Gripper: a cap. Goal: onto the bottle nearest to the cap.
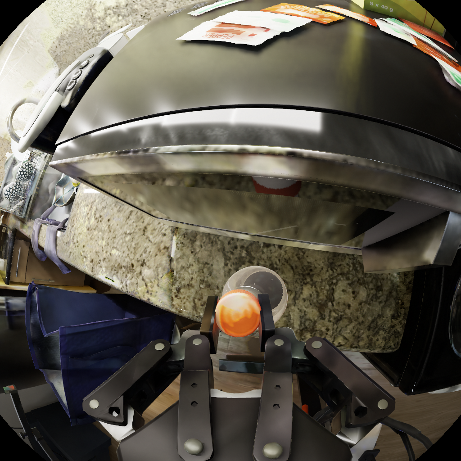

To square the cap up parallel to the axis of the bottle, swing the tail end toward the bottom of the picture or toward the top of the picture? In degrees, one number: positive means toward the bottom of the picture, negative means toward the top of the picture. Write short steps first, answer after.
Leading end at [238, 310]
10 mm back along its center line: [238, 313]
If it were straight, that would be at [235, 312]
The difference has a component of 0.4 px toward the bottom of the picture
At about 1.52 px/mm, that's 0.4 / 1.52 = 0.3 mm
Its tail end leans asin(0.3 / 10) = 2° that way, so its leading end points toward the top of the picture
So: -2
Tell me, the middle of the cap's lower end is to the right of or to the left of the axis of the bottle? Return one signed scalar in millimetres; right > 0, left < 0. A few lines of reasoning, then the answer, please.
Leading end at [238, 310], bottle at [245, 305]
Gap along the axis ≈ 27.7 mm
Pushed straight on, it lands at [245, 304]
Its miss has a component of 0.1 px right
Scale that way ≈ 1.22 px/mm
Offset = 0.1 / 1.22 = 0.1 mm
So: 0.1
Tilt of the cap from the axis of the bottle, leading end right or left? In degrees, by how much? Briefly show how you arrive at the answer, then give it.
Leading end at [238, 310]
10 mm back along its center line: [238, 313]
If it were straight, that would be at [235, 312]
The difference has a component of 3.0 px right
At about 1.55 px/mm, that's 3.0 / 1.55 = 1.9 mm
Its tail end leans asin(1.9 / 10) = 11° that way, so its leading end points left
So: Left, 11 degrees
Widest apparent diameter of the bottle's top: 40 px
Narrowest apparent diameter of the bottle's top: 39 px
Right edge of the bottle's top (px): [265, 306]
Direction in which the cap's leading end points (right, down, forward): [0.05, 0.20, 0.98]
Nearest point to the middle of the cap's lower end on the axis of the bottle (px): [238, 311]
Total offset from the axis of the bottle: 0.8 mm
